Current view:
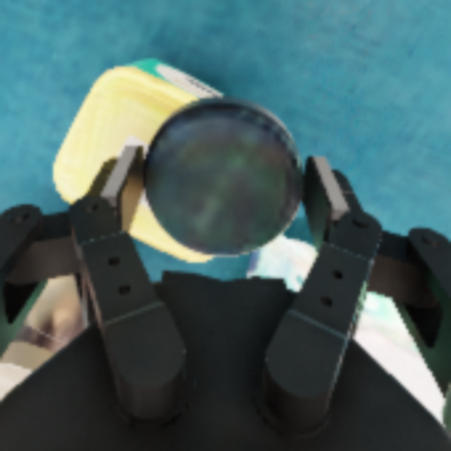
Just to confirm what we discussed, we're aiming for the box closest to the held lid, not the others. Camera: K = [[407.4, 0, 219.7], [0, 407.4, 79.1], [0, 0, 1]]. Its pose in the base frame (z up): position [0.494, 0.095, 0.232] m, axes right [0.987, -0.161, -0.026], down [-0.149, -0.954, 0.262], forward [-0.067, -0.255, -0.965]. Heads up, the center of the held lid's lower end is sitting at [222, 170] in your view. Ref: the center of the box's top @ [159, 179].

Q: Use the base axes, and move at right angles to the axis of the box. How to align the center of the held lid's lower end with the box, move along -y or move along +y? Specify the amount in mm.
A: -y, 1.0 mm
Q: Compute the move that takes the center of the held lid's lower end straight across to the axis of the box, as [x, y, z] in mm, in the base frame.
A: [-28.0, -1.0, 0.0]
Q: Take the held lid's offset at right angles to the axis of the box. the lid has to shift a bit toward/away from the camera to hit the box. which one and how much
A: away, 10.7 mm
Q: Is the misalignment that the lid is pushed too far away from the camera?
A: No
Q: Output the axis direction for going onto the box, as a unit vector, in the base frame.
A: [0.00, 0.00, -1.00]
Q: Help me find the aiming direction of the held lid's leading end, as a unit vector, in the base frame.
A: [-0.01, -0.02, -1.00]
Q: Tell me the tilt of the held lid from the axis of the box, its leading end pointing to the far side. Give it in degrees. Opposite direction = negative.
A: 1
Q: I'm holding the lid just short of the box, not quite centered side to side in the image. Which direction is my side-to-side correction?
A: Leftward.
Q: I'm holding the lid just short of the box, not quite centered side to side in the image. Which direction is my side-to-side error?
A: Rightward.
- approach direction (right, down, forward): [0.03, -0.26, 0.96]
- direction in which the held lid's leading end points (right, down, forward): [0.02, -0.24, 0.97]
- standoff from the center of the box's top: 2.0 mm
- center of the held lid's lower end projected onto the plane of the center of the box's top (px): [222, 168]
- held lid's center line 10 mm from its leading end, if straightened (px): [221, 182]
